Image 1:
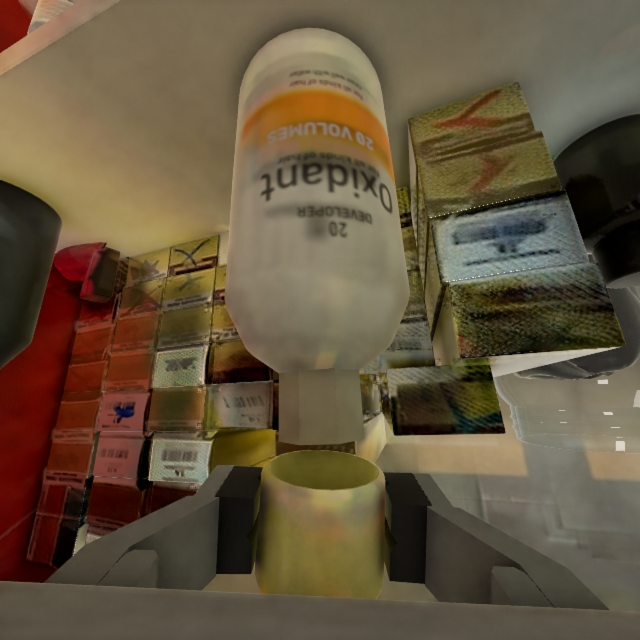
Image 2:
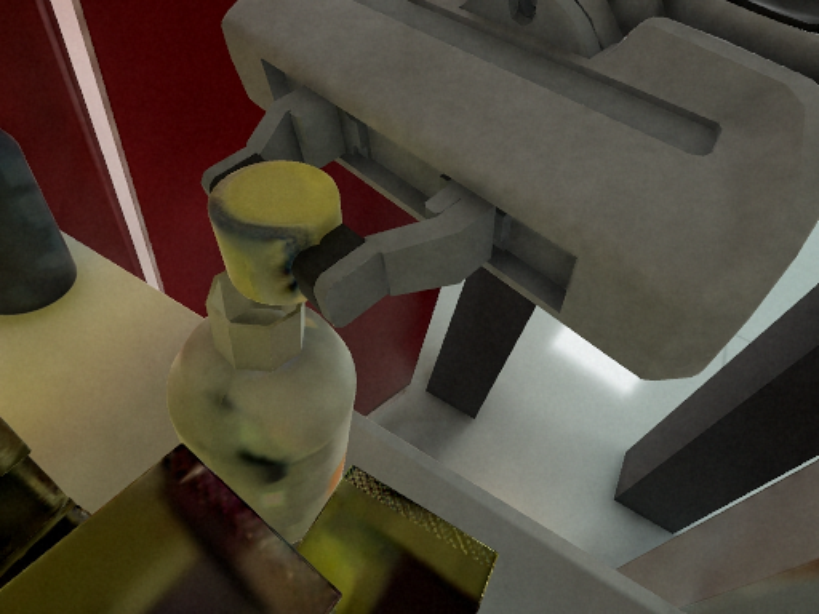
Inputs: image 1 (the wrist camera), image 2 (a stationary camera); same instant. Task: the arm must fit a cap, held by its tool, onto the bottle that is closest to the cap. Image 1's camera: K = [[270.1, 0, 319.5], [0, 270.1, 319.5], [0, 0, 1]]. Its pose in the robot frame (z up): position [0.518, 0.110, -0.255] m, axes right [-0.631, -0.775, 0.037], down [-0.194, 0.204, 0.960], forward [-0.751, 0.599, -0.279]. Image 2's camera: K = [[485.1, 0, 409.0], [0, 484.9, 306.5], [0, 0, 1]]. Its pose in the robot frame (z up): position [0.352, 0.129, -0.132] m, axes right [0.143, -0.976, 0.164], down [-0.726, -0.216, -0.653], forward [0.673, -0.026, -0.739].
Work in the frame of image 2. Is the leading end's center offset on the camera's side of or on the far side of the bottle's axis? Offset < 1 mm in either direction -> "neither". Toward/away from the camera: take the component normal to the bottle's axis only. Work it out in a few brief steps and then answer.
Image 2: leading end at (288,264), bottle at (257,293)
Image 1: leading end at (323,466), bottle at (322,437)
Let g be the gap along the axis, d the offset away from image 2's camera, and s the offset to the right in image 2
s ≈ 9.3 mm
In image 2 it looks 7.7 mm out along the axis: 0.68 g + 0.74 d - 0.03 s = 7.7
In image 1 it looks 7.3 mm out along the axis: 0.99 g + 0.06 d + 0.11 s = 7.3
Solving: g = 6.0 mm, d = 5.2 mm
Answer: far side
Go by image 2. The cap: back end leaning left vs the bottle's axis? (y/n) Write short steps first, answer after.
Leading end at (288,264)
20 mm back along its center line: (277,210)
If it were straight, that would be at (287,210)
The difference has a component of 10.0 px left
At about 3.89 px/mm, that's 10.0 / 3.89 = 2.6 mm
Its back end leans asin(2.6 / 20) = 7° that way, so its leading end points right
Answer: yes
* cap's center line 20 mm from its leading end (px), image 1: (320,546)
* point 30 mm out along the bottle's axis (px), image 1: (326,548)
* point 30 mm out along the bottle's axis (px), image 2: (249,211)
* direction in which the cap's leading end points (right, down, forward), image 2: [-0.04, 0.65, 0.76]
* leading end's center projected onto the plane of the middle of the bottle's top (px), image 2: (289,278)
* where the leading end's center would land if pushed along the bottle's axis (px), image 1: (322,443)
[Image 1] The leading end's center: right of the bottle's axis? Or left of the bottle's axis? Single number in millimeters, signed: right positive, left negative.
-0.1
